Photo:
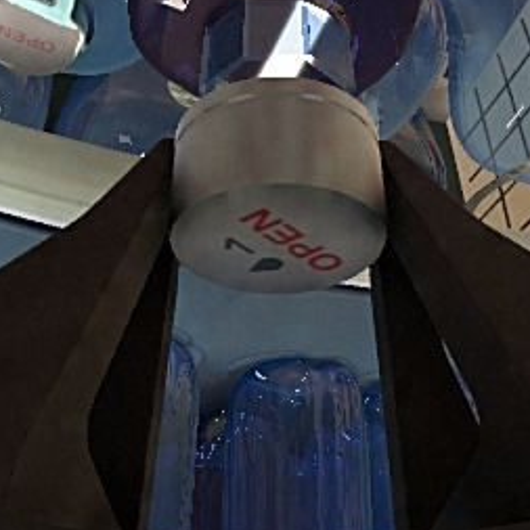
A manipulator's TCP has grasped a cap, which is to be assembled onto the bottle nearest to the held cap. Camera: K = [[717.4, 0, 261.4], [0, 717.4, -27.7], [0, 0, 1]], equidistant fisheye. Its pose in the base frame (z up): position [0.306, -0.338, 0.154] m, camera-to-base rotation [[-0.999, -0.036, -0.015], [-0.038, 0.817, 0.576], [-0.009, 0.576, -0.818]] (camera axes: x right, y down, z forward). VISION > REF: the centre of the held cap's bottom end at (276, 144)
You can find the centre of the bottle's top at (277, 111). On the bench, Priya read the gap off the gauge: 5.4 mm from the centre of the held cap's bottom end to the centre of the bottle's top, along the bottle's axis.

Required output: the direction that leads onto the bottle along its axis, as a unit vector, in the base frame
[0.00, 0.00, -1.00]

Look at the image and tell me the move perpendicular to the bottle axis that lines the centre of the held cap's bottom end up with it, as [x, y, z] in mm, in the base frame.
[0.0, -2.0, 0.0]

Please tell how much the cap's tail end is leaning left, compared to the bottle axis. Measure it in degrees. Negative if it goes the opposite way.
0
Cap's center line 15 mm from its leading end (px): (277, 223)
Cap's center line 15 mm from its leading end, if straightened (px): (277, 221)
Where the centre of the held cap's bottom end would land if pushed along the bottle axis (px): (276, 120)
